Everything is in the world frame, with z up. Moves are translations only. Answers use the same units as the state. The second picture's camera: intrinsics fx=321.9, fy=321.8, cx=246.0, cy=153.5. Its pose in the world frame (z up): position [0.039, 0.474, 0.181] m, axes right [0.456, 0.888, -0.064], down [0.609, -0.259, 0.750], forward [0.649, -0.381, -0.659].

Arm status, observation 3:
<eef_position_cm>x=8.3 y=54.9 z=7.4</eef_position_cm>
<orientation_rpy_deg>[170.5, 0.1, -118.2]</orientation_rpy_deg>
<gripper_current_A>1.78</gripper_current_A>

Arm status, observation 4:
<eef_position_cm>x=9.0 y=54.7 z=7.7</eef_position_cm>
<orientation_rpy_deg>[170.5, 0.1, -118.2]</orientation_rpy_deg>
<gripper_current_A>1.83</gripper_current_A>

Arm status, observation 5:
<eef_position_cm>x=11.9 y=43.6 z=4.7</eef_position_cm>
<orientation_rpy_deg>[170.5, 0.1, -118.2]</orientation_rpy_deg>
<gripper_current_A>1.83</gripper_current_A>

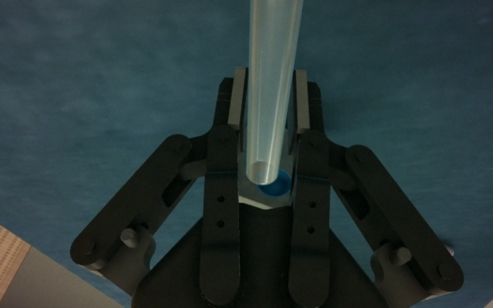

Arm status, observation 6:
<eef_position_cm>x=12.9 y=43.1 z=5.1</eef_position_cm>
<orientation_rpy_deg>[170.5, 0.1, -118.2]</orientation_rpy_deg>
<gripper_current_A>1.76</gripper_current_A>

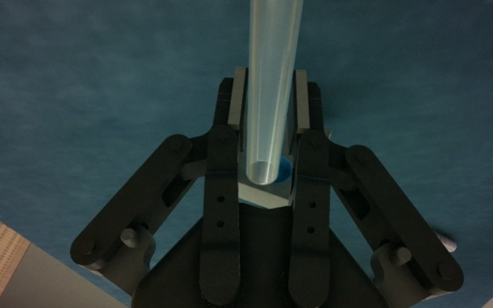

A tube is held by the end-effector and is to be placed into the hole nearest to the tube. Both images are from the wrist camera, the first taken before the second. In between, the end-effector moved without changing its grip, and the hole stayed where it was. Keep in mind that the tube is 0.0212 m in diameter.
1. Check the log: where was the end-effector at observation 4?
x=9.0 y=54.7 z=7.7
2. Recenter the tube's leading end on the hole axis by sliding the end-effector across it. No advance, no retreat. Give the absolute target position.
x=13.3 y=43.9 z=3.9
